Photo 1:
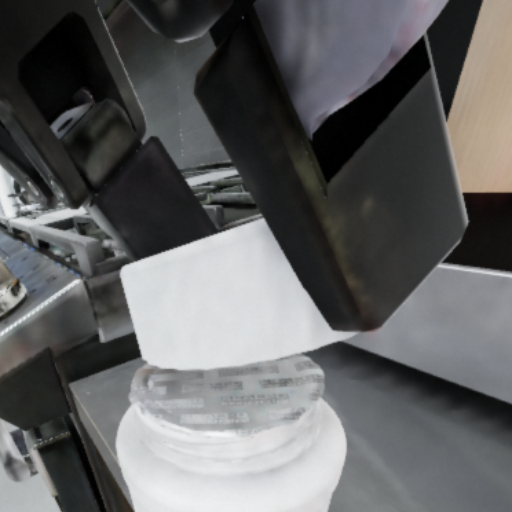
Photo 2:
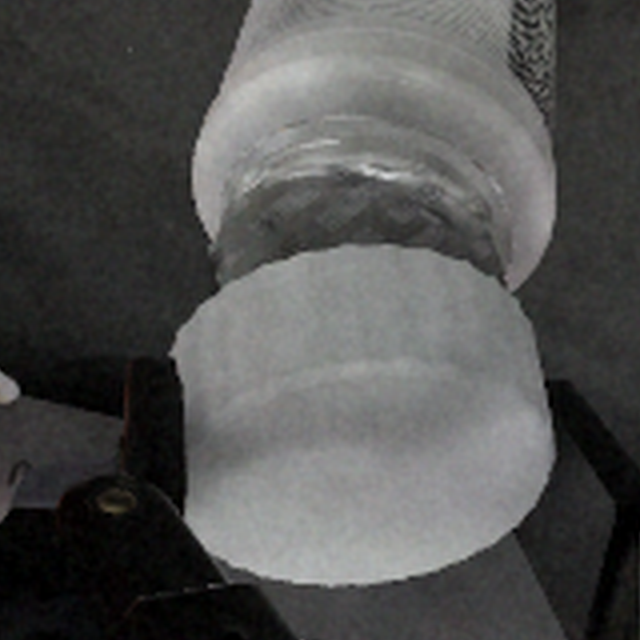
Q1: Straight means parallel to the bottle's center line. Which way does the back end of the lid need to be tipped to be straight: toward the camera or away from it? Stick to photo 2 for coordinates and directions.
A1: The back end needs to be tipped away from the camera.

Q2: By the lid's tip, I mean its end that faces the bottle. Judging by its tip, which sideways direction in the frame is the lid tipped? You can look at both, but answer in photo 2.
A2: Left

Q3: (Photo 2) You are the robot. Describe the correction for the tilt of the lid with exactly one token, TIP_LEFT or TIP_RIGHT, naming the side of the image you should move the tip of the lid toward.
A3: TIP_RIGHT

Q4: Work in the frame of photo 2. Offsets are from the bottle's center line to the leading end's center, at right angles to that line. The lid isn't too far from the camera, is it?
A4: Yes, it is.

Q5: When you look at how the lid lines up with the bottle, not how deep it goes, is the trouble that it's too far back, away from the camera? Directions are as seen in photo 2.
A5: Yes

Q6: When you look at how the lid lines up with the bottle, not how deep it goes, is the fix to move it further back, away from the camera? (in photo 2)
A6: No

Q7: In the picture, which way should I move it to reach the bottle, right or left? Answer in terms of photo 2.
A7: left
